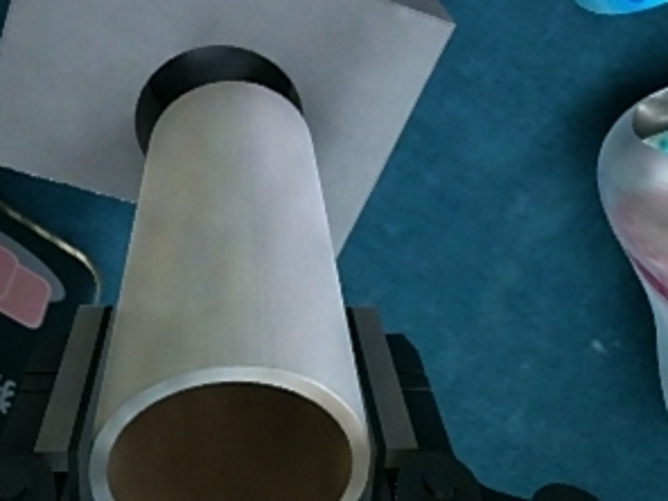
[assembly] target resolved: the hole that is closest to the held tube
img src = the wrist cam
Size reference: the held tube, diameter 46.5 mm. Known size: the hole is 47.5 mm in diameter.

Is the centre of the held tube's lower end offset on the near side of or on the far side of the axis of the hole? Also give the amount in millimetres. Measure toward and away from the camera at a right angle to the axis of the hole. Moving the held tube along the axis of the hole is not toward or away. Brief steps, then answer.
Leading end at (231, 155), hole at (219, 123)
Gap along the axis ≈ 1.8 mm
Pushed straight in, it lands at (231, 152)
Its miss has a component of 28.7 px to the far side
Scale that way ≈ 3.08 px/mm
Offset = 28.7 / 3.08 = 9.3 mm
So: 9.3 mm to the far side

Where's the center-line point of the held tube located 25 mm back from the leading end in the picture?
(231, 208)

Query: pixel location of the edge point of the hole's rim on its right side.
(304, 124)

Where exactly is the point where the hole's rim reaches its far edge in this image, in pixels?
(218, 194)

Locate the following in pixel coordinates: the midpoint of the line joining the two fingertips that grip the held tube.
(228, 357)

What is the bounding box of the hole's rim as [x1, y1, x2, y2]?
[134, 45, 303, 194]

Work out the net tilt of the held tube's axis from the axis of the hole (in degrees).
0
